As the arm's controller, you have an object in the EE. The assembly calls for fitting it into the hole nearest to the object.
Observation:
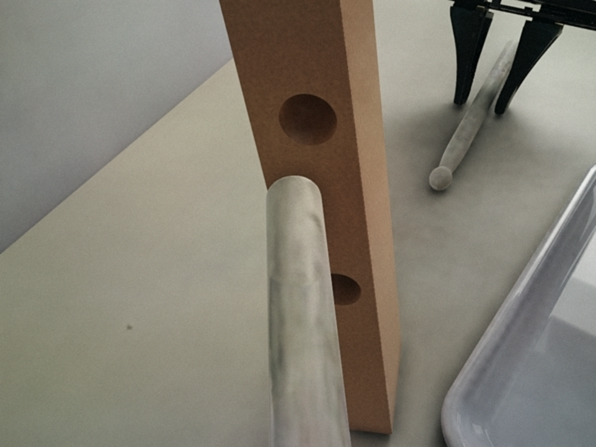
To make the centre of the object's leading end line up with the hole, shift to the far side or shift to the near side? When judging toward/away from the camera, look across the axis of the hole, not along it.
near side
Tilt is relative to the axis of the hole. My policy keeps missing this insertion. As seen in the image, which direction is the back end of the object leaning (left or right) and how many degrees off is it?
Right, 15.0 degrees
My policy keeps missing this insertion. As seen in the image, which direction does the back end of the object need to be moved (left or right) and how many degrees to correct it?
Left, 15.0 degrees
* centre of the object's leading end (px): (293, 192)
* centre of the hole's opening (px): (307, 120)
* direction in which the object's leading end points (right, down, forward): [-0.05, -0.69, 0.72]
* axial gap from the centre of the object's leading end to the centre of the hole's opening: 21.1 mm
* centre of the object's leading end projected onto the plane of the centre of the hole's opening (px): (309, 147)
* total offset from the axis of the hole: 9.1 mm
